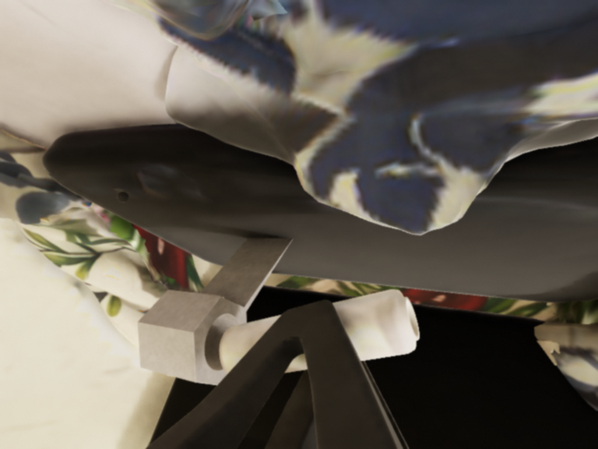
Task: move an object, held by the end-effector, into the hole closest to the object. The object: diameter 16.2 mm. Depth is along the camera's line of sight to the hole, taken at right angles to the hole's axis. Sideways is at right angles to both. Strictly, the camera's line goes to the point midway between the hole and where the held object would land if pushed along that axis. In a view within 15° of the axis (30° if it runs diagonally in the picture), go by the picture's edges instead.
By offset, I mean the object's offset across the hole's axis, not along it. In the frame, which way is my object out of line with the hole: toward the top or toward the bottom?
bottom
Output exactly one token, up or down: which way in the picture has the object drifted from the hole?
down
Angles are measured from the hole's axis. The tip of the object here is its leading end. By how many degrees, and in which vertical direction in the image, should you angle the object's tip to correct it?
17° up
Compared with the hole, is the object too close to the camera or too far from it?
Too close
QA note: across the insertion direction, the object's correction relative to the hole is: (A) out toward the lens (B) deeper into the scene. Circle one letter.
B
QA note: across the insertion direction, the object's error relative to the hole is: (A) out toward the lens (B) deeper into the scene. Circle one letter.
A
